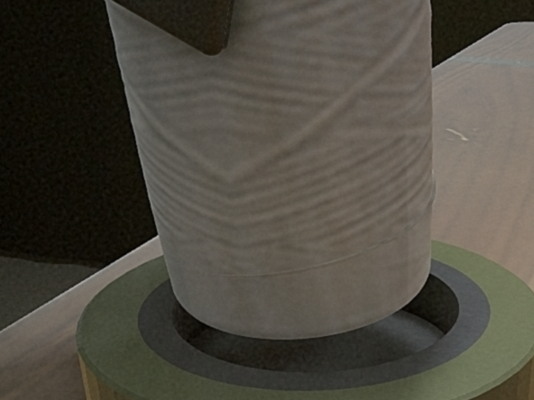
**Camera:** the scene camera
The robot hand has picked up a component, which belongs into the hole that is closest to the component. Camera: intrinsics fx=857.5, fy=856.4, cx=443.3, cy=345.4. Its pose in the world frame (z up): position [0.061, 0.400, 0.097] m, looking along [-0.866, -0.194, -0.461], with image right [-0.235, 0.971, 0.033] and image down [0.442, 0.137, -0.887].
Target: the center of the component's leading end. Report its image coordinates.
(305, 282)

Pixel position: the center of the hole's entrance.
(318, 303)

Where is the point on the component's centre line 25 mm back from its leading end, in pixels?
(291, 157)

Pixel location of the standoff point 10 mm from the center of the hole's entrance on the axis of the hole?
(316, 255)

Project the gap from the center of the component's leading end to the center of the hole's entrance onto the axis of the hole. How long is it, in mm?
4 mm

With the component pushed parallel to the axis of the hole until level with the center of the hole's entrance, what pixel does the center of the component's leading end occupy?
(306, 301)

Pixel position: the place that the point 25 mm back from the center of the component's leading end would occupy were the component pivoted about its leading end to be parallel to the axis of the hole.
(299, 154)

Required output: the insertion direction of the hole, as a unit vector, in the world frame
[0.00, 0.00, -1.00]

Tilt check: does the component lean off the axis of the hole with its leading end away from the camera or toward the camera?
away

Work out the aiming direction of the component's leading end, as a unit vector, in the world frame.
[-0.08, 0.03, -1.00]

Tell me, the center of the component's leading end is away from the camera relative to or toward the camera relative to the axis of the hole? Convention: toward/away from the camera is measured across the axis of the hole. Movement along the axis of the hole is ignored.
away

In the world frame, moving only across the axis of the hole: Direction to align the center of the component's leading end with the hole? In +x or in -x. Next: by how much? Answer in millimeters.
0 mm

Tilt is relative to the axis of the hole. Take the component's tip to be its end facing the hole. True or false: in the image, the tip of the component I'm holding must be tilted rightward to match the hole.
False

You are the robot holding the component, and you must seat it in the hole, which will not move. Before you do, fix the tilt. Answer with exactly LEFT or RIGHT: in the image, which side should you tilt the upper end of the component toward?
RIGHT

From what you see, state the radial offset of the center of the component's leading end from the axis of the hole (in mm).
3
